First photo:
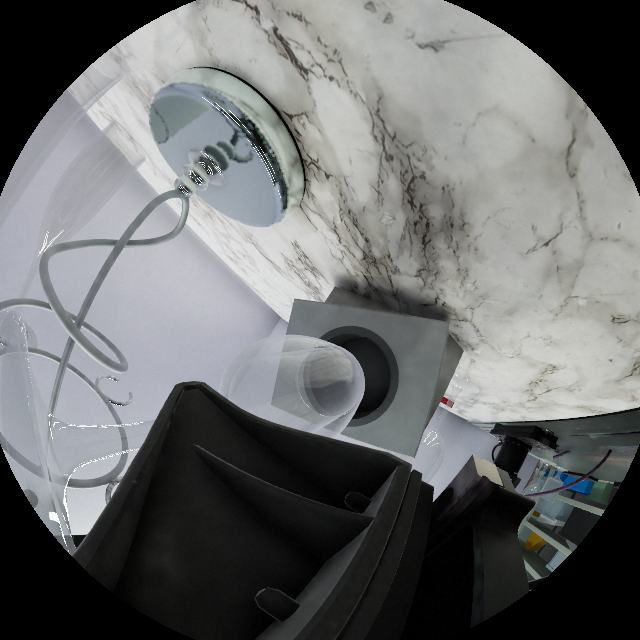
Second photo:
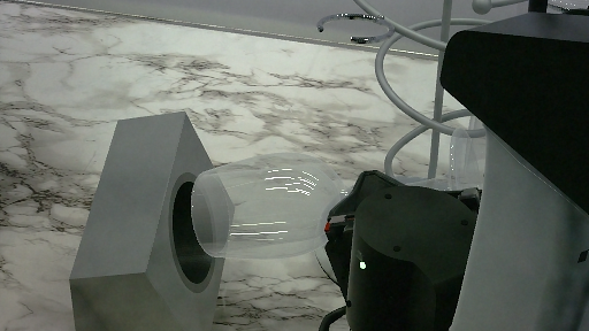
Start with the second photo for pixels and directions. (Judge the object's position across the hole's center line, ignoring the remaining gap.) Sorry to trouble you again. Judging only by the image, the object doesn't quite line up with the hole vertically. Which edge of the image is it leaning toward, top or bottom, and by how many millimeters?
Top, 11.3 mm
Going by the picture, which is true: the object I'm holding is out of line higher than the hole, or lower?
higher
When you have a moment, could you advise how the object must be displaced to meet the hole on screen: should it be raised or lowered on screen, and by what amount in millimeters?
Lowered, 11.3 mm
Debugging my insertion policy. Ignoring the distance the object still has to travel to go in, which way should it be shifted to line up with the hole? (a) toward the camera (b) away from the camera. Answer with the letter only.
a
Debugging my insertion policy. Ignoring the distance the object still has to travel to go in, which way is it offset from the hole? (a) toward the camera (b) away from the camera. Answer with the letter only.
b
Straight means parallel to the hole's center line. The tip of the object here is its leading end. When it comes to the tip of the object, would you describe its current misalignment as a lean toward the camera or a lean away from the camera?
Away
